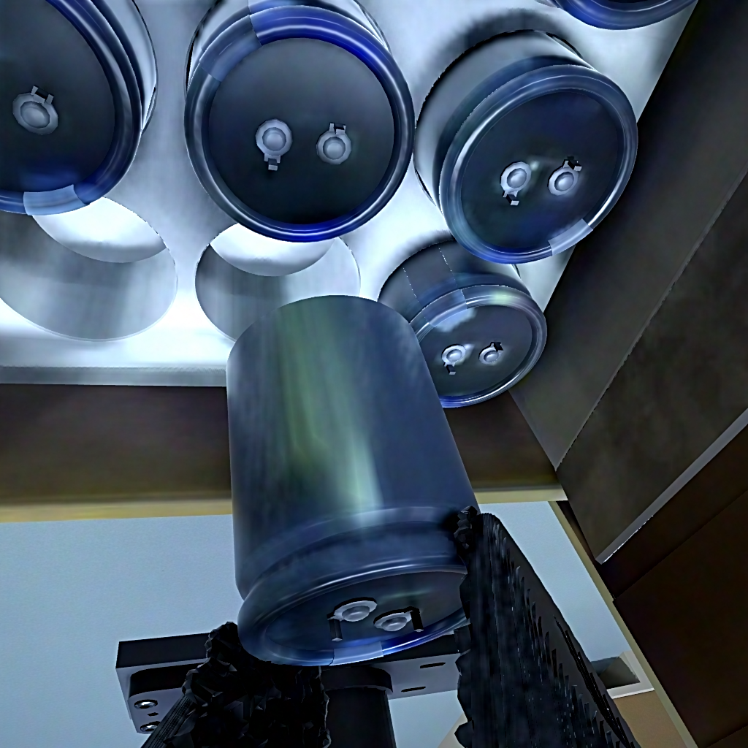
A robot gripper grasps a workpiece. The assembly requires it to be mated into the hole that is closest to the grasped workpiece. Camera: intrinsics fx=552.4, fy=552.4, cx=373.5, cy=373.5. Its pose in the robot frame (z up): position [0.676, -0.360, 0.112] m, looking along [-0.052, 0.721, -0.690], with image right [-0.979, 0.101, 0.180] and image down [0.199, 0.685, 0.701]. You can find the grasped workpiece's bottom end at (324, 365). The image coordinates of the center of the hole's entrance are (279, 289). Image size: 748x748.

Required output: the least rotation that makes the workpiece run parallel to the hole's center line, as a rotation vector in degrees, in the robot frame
[4, 1, 0]

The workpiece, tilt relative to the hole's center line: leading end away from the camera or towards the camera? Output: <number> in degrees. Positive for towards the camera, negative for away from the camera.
+3

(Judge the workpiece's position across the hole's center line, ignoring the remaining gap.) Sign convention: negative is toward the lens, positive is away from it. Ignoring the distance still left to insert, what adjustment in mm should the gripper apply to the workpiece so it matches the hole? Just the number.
3.9

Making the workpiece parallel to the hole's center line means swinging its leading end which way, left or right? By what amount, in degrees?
Right, 1°

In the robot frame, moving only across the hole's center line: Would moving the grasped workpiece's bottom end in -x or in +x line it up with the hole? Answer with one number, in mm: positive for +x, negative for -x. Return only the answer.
+7.9

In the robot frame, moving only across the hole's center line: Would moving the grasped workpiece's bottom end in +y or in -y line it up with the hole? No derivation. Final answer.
+y

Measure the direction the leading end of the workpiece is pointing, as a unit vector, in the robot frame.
[0.02, -0.06, -1.00]

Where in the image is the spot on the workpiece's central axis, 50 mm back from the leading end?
(376, 622)

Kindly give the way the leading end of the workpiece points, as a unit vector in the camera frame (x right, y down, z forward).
[-0.21, -0.74, 0.64]

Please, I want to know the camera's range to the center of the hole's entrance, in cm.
13.8 cm

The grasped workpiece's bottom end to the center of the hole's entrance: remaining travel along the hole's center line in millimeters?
32.3 mm

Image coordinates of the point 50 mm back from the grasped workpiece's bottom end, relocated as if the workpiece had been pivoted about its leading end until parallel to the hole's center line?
(367, 616)

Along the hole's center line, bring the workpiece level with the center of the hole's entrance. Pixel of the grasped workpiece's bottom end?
(308, 272)

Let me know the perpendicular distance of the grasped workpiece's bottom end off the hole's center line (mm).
8.5 mm
